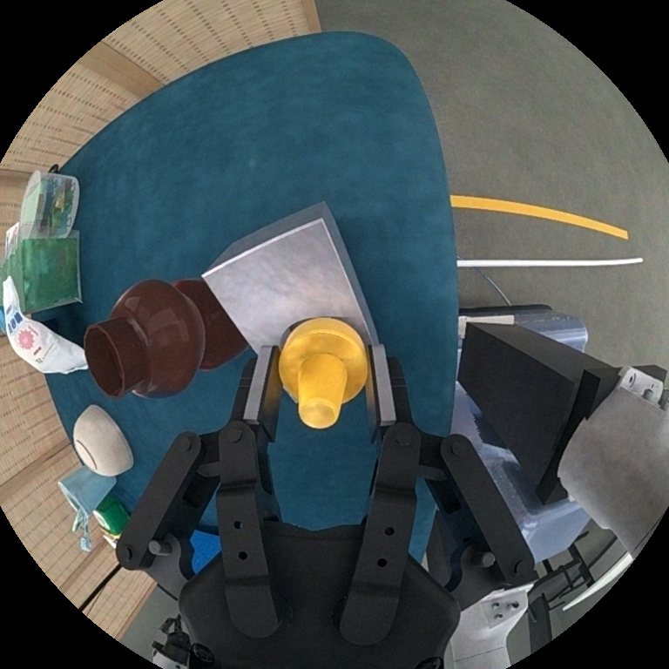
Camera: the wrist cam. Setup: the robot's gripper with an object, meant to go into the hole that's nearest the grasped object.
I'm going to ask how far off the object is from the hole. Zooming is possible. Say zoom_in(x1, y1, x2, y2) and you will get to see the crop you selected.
zoom_in(210, 270, 420, 480)
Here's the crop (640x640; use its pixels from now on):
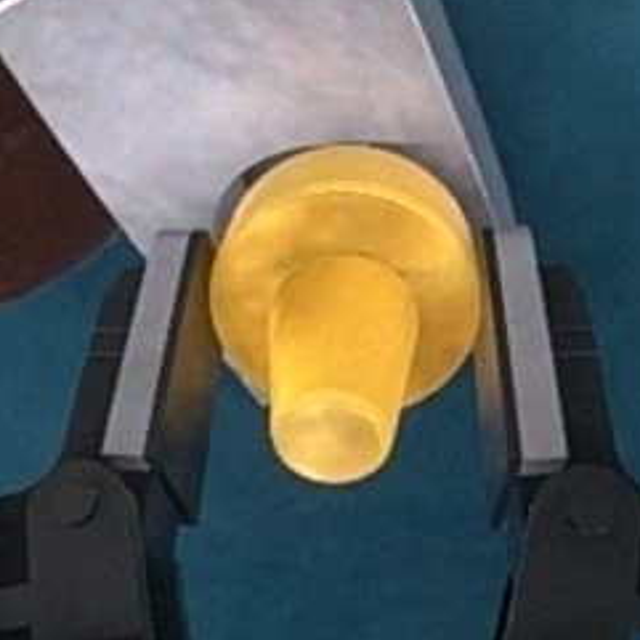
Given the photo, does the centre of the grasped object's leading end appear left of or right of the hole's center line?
right
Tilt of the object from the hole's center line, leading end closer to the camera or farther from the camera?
farther
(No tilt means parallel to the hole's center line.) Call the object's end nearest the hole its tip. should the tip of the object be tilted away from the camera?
no
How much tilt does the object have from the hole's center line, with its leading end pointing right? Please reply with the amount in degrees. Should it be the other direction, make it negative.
2
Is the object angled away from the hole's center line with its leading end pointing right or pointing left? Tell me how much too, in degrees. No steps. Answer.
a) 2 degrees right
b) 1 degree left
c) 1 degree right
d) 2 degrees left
a
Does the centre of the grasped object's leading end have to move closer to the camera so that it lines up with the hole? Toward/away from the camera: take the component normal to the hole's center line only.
no
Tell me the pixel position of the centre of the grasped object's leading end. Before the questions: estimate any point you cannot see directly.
(349, 258)
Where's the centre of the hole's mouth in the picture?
(327, 242)
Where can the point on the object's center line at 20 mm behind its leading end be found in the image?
(342, 325)
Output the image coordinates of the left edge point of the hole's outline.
(212, 237)
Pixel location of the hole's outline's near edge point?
(330, 145)
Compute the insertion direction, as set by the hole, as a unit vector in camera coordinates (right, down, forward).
[-0.02, -0.62, 0.79]
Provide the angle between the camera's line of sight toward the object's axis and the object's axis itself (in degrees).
28
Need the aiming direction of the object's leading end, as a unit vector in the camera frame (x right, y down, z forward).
[0.01, -0.39, 0.92]
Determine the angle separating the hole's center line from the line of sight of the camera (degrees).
41
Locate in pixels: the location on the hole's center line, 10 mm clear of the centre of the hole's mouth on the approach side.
(325, 283)
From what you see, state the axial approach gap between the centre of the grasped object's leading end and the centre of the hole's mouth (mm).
8
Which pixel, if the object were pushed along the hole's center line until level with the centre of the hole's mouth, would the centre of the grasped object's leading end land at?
(350, 225)
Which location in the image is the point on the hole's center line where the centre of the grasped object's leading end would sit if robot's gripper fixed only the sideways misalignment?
(326, 274)
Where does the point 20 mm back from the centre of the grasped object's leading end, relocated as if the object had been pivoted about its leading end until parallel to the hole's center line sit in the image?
(348, 353)
